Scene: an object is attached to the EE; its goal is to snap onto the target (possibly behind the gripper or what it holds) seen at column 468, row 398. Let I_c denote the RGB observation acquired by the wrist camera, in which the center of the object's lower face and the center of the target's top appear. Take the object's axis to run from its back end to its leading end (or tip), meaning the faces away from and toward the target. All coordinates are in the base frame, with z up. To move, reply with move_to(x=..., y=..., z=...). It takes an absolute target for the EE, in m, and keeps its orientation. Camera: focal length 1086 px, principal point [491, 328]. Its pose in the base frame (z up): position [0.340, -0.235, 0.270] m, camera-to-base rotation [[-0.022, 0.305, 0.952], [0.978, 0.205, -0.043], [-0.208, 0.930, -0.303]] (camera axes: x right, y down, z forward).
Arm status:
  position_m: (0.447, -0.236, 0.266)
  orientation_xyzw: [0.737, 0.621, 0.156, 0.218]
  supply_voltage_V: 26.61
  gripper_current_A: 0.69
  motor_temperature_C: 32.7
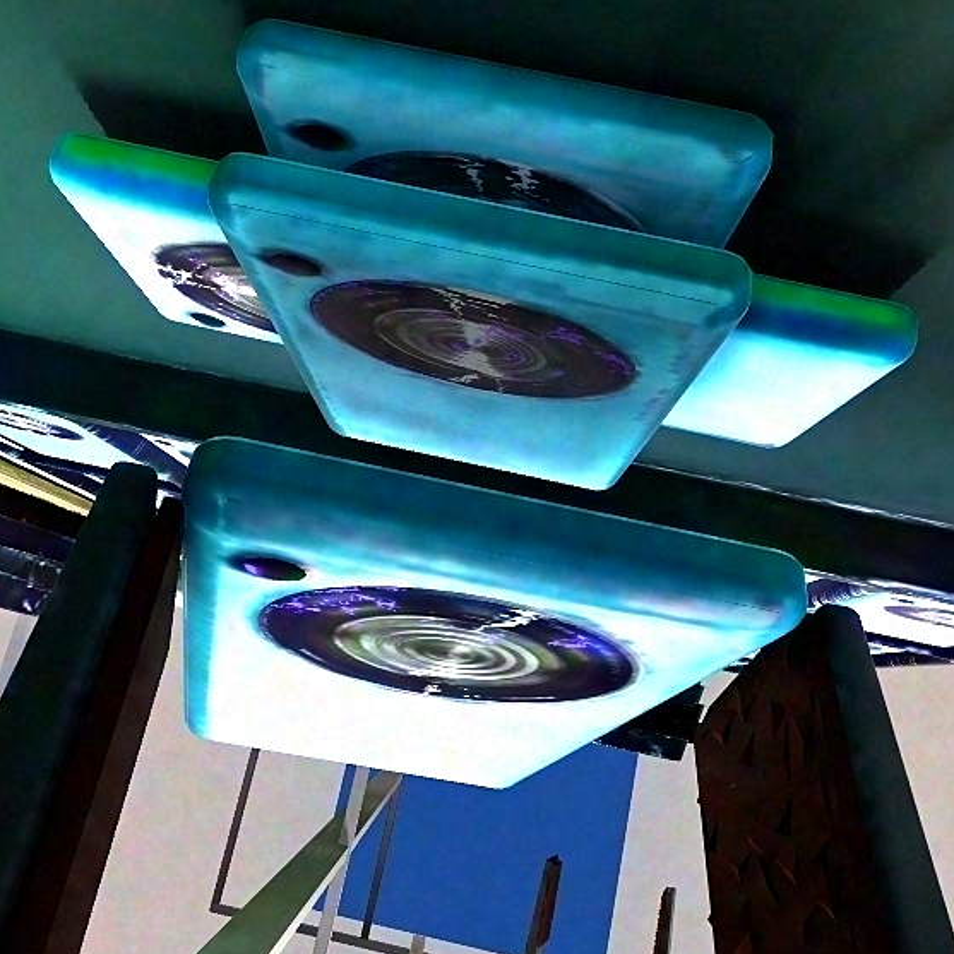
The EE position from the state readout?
(0.447, -0.236, 0.266)
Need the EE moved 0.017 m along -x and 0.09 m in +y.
move_to(x=0.430, y=-0.146, z=0.266)
